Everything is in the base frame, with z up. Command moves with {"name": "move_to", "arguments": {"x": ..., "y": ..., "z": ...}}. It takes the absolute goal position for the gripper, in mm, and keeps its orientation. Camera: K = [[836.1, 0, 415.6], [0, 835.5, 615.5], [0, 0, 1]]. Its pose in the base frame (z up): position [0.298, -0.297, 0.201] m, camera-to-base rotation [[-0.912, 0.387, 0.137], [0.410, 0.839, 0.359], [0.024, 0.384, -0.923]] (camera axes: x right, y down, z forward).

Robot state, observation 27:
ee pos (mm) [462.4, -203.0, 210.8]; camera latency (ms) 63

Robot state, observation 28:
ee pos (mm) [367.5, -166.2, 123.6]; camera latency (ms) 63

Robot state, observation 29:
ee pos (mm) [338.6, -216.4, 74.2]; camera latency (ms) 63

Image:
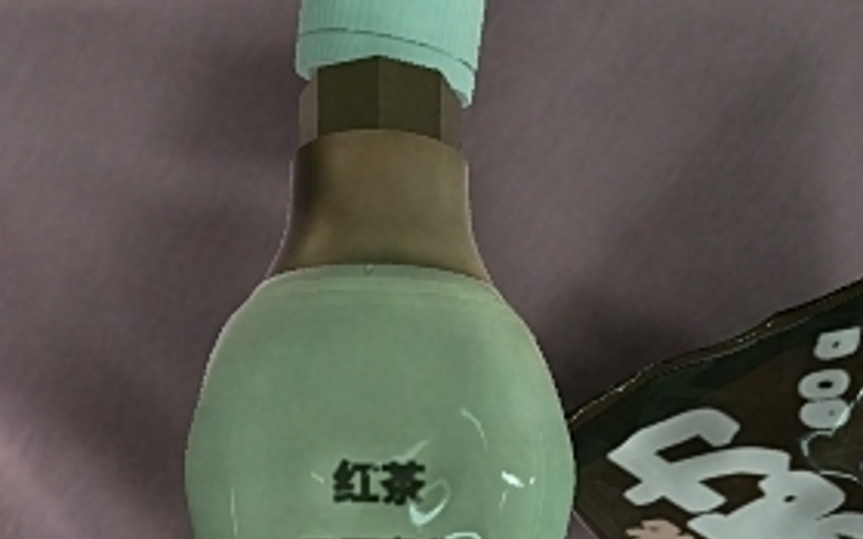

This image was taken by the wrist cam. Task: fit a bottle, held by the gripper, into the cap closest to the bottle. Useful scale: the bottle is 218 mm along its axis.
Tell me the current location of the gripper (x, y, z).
[338.6, -216.4, 74.2]
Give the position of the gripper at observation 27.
[462.4, -203.0, 210.8]
